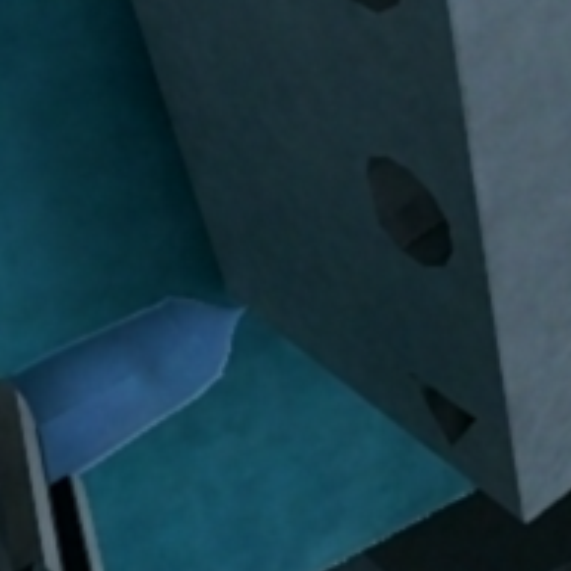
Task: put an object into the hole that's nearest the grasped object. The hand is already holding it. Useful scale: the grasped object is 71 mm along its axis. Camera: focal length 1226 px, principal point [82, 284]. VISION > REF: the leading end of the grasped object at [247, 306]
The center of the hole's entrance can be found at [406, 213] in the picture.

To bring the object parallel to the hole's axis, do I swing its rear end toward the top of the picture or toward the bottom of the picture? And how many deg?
4 deg down
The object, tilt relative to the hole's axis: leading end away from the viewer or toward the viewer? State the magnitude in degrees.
11 deg toward
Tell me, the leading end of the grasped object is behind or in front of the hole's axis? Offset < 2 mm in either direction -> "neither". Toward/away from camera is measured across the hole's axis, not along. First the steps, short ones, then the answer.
Leading end at [247, 306], hole at [406, 213]
Gap along the axis ≈ 26.3 mm
Pushed straight in, it lands at [387, 210]
Its miss has a component of 13.7 px away from the viewer
Scale that way ≈ 3.11 px/mm
Offset = 13.7 / 3.11 = 4.4 mm
So: behind
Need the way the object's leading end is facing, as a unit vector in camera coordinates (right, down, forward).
[0.86, -0.50, 0.02]
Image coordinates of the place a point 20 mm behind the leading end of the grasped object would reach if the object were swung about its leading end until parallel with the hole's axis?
[134, 383]
